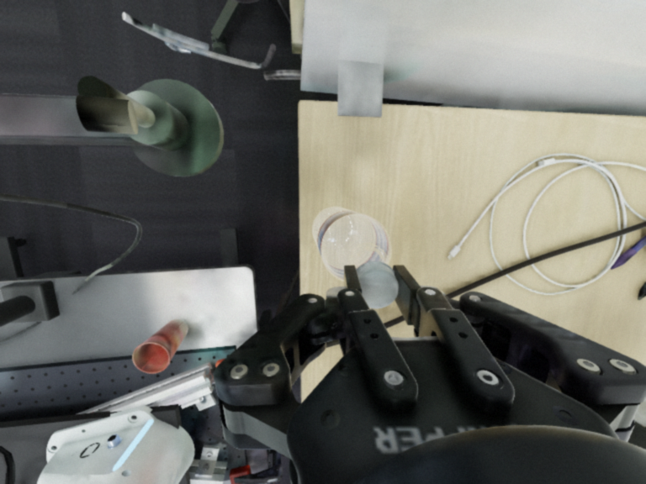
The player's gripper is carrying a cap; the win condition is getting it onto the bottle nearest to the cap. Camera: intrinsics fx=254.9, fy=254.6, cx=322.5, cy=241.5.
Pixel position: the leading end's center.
(373, 281)

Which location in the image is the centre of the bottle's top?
(371, 263)

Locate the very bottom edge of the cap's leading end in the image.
(372, 301)

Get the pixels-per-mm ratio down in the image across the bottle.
1.3

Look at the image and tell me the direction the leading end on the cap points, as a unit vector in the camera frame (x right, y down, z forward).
[0.02, -0.30, 0.95]

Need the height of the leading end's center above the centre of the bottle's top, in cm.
1.73 cm

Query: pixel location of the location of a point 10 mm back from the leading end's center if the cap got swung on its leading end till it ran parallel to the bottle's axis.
(378, 286)

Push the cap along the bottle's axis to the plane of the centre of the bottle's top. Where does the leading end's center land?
(366, 273)

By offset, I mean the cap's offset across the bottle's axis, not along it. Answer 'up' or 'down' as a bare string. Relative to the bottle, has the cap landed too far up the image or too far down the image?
down

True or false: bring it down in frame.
False

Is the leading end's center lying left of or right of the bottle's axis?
Left
